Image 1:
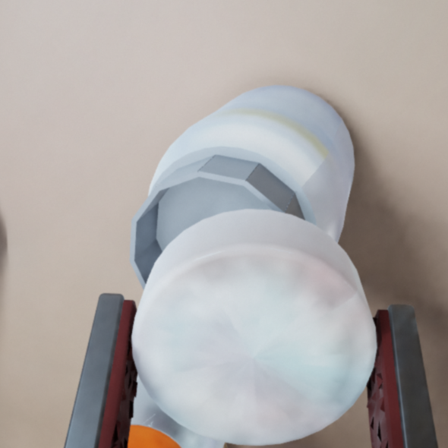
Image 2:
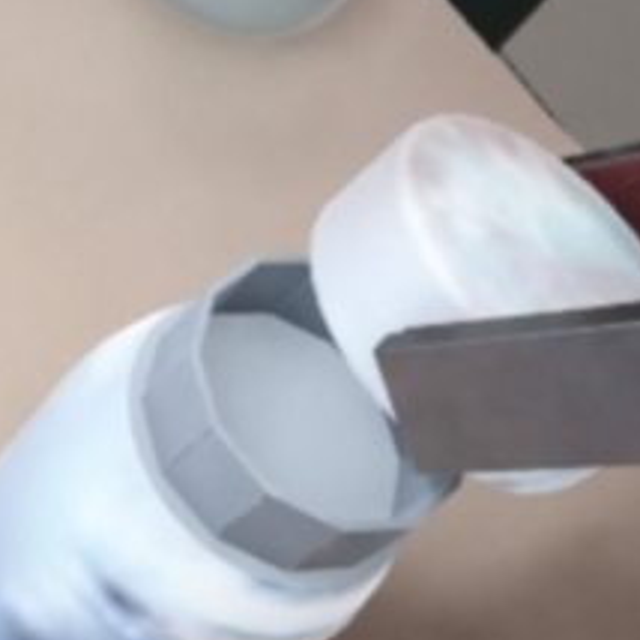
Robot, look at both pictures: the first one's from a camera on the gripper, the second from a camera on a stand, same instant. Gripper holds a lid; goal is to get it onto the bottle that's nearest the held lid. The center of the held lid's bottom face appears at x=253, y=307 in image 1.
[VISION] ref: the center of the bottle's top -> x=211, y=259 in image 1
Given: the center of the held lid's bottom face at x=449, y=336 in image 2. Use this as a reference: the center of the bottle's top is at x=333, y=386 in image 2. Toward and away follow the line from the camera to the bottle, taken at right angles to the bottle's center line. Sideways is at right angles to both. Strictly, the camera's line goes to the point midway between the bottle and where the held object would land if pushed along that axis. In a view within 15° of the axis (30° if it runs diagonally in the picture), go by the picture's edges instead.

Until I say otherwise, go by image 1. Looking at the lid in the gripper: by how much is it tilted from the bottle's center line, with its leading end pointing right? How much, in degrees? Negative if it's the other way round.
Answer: -12
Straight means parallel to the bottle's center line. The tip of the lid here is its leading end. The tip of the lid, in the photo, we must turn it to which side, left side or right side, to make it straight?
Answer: right
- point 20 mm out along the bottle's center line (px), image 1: x=186, y=294
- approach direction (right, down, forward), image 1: [0.26, -0.41, 0.87]
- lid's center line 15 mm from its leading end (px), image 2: x=527, y=278
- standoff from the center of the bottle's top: 10 mm
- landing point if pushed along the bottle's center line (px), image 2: x=409, y=368
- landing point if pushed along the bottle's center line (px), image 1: x=261, y=288
